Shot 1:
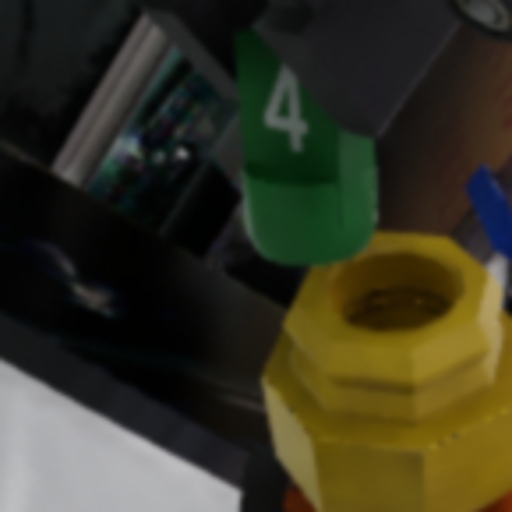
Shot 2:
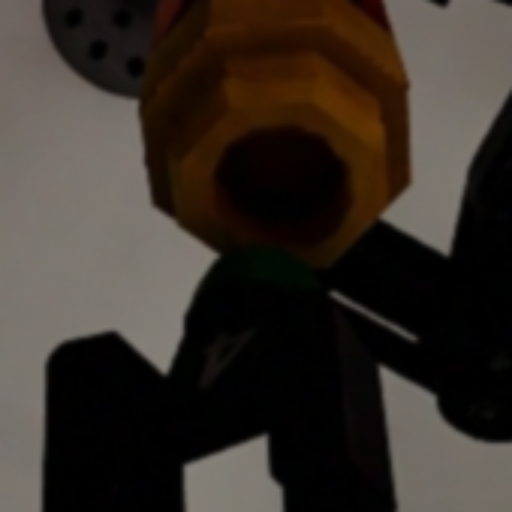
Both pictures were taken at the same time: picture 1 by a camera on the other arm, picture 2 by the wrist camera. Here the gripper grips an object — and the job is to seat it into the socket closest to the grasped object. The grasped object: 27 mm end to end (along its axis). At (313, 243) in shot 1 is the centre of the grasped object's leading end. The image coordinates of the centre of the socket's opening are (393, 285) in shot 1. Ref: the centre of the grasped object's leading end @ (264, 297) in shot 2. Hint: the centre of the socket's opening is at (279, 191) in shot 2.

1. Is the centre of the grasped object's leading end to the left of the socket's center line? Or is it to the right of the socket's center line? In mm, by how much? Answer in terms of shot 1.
9.8 mm left
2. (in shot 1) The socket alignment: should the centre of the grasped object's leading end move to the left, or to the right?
Right
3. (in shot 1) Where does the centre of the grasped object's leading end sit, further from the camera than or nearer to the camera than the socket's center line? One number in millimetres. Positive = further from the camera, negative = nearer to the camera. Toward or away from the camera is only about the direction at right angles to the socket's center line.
-1.8
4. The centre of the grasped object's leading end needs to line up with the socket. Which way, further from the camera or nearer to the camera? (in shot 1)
Further
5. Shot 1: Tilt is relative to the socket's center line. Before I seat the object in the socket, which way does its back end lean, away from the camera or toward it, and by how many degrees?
Away from the camera, by 11 degrees.
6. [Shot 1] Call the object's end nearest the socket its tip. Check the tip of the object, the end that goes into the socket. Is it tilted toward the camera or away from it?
Toward the camera
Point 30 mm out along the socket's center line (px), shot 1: (378, 82)
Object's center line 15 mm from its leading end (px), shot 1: (306, 130)
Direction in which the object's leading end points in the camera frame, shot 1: [0.04, 0.90, 0.44]
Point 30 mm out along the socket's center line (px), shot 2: (285, 330)
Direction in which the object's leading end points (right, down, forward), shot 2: [0.11, -0.33, 0.94]
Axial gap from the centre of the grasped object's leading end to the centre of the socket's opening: 9.4 mm
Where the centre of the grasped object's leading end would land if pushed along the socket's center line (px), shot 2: (263, 256)
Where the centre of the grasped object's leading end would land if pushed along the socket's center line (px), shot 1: (320, 301)
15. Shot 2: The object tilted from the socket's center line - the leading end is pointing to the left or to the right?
Right
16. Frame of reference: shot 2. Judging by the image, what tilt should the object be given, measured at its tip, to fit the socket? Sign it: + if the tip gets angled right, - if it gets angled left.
-9°
